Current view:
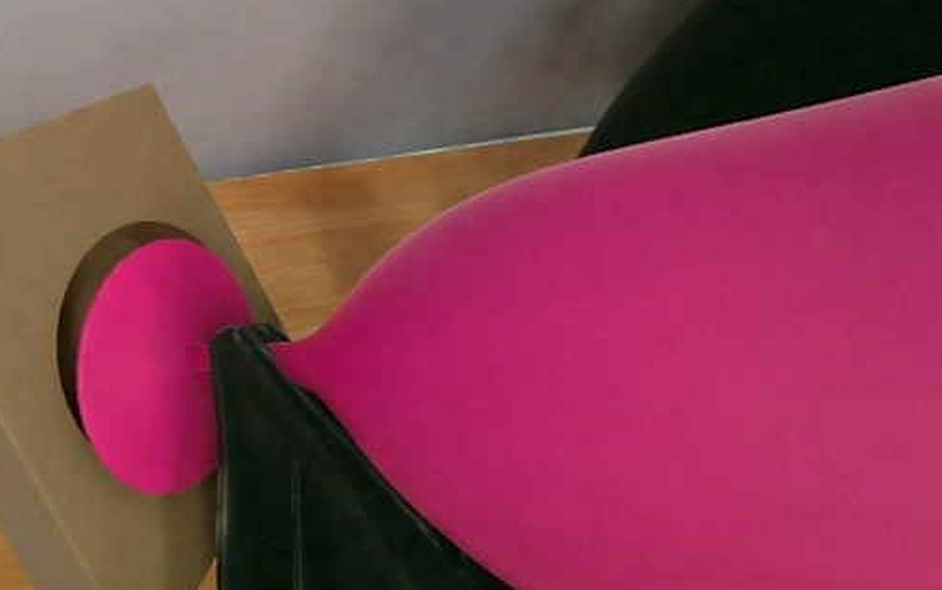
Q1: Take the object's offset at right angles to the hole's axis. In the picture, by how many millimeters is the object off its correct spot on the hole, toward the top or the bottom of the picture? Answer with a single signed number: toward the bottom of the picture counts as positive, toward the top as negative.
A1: +6.8 mm
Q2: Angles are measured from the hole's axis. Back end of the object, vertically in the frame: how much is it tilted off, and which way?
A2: 6.4°, down
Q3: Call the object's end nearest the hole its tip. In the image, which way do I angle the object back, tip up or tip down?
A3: Tip down
